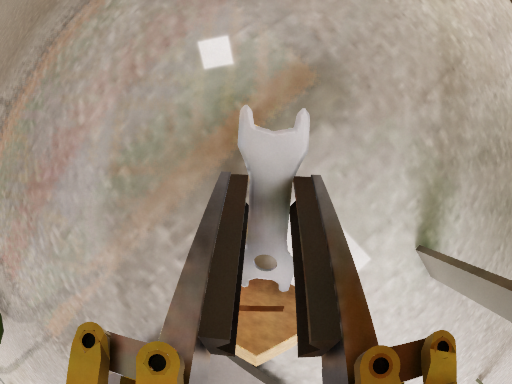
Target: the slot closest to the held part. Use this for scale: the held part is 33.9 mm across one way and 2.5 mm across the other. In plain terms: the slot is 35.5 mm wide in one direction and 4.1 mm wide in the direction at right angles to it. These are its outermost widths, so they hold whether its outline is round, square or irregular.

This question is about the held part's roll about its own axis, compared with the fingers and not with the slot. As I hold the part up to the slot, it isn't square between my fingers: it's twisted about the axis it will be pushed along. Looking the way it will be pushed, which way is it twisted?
Clockwise

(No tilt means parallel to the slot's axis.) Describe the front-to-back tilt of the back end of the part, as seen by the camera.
Leaning away from the camera

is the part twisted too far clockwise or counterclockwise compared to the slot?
clockwise

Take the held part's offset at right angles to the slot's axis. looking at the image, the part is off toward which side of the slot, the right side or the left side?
the right side

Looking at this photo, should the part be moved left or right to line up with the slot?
It should be moved left.

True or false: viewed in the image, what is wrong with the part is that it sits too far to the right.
True

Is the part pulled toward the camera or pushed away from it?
pushed

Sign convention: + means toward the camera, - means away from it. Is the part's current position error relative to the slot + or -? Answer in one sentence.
The error is -.
